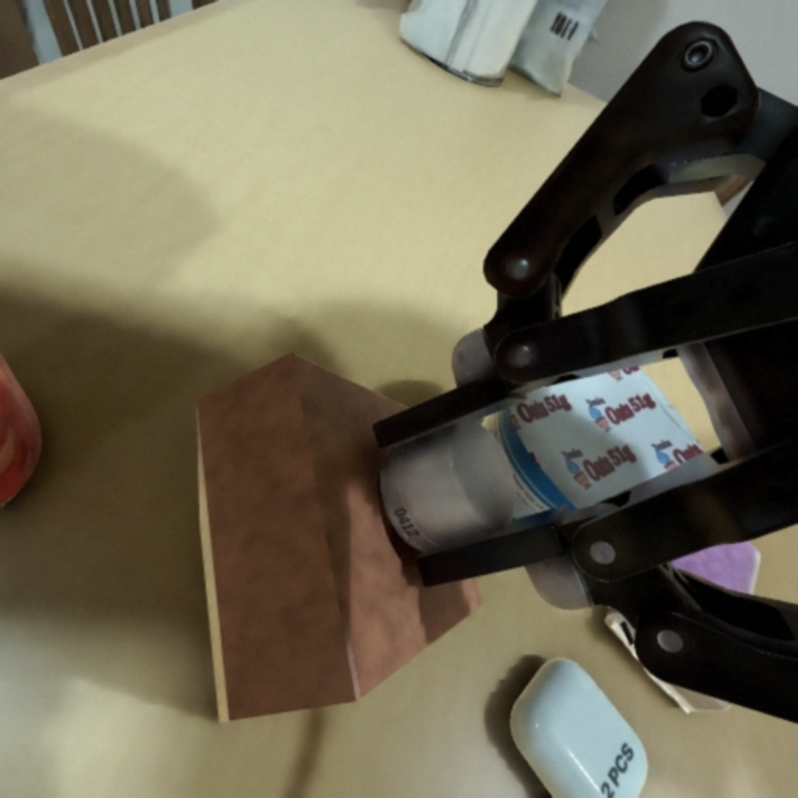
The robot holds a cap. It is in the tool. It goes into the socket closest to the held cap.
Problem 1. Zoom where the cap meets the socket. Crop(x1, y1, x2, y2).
crop(300, 400, 540, 640)
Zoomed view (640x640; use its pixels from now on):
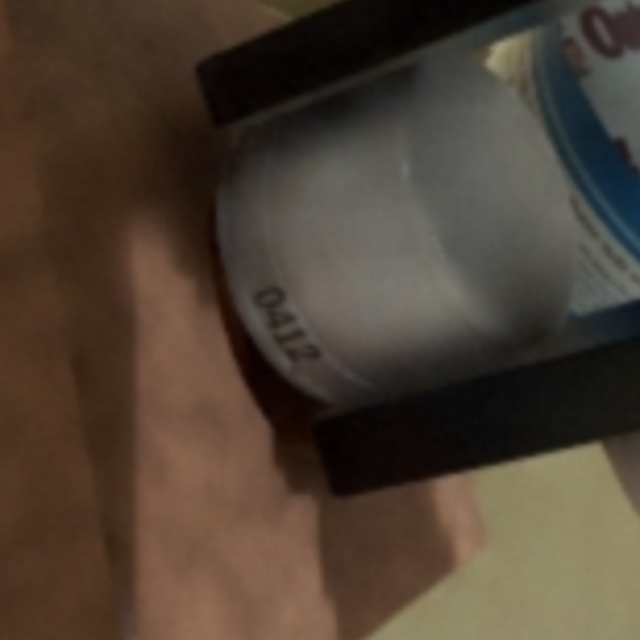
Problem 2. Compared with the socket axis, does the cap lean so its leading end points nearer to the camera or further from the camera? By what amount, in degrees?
Further, 17 degrees
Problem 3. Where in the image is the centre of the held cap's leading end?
(320, 249)
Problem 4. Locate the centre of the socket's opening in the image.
(286, 300)
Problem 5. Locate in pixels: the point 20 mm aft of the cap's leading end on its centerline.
(472, 200)
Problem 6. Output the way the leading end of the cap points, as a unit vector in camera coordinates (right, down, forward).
[-0.72, 0.37, 0.58]
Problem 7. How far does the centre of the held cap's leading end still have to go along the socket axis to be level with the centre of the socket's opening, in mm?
5.6 mm
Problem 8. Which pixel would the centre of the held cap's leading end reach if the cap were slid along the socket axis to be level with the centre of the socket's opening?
(275, 264)
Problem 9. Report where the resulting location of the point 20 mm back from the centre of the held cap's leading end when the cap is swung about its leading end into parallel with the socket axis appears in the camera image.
(492, 195)
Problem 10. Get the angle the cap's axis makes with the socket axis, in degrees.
17 degrees
